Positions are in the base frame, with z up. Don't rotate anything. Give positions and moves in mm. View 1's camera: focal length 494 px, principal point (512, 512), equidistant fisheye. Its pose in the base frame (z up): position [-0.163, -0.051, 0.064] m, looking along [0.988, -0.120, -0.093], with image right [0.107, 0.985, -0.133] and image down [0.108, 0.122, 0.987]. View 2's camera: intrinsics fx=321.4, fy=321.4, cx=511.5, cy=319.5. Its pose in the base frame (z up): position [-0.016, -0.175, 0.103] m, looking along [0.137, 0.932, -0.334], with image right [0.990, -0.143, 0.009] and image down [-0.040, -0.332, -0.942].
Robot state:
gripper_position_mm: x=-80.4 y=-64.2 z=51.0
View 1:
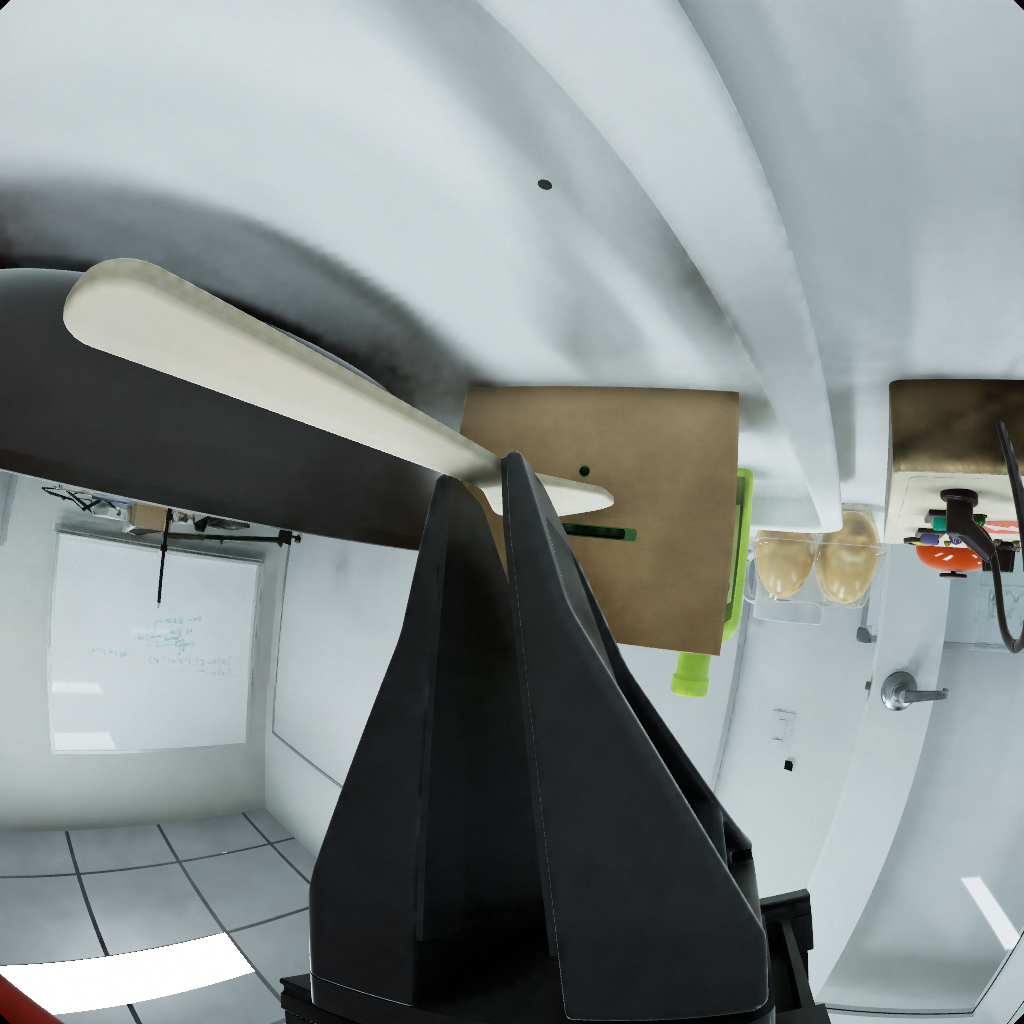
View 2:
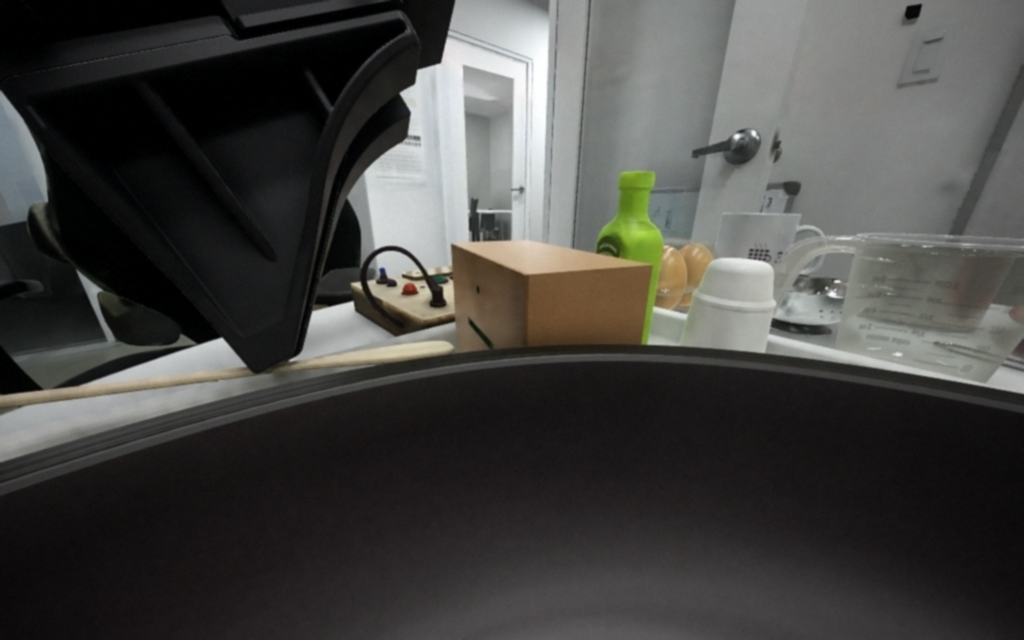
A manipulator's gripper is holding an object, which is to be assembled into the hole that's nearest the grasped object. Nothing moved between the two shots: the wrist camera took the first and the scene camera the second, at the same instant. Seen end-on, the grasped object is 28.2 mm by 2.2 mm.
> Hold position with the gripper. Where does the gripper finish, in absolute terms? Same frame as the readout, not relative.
x=-80.4 y=-64.2 z=51.0
